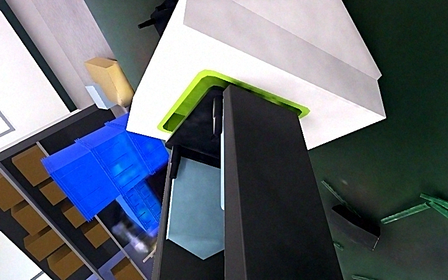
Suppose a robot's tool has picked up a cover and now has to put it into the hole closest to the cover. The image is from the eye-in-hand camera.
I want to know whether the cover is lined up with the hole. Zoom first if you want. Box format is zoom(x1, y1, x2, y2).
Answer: zoom(80, 0, 340, 260)
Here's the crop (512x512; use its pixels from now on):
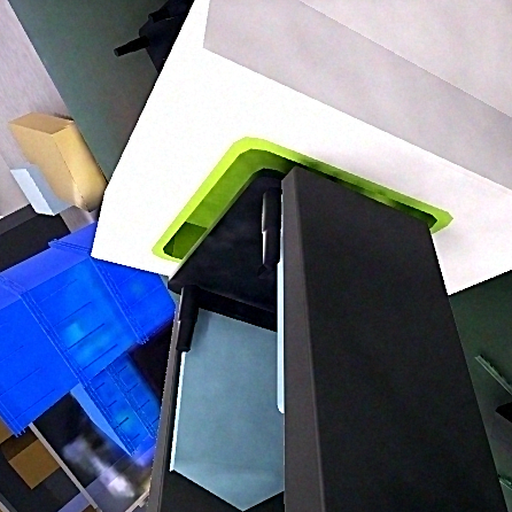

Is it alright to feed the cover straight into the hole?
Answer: Not yet. Swing the cover's rear end 10 degrees further from the camera, pivoting on its leading end. Turn it 2 degrees anticlockwise, as seen from its rear end. Then push it straight in.

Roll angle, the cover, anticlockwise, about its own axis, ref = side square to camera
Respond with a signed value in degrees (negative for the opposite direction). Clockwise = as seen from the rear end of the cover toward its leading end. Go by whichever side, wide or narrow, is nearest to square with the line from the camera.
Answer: -32

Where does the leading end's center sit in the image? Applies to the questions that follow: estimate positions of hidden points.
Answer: [288, 261]

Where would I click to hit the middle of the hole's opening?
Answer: [289, 238]

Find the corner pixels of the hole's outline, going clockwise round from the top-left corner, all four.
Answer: [248, 143], [445, 219], [313, 294], [158, 253]

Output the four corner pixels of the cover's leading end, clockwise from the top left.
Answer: [261, 160], [430, 240], [306, 326], [164, 279]

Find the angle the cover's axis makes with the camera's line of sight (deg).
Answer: 54

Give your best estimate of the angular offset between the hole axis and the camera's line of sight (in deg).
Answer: 62

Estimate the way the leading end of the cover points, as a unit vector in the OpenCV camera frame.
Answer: [0.03, -0.83, 0.56]

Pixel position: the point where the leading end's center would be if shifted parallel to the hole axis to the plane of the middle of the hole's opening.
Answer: [289, 237]
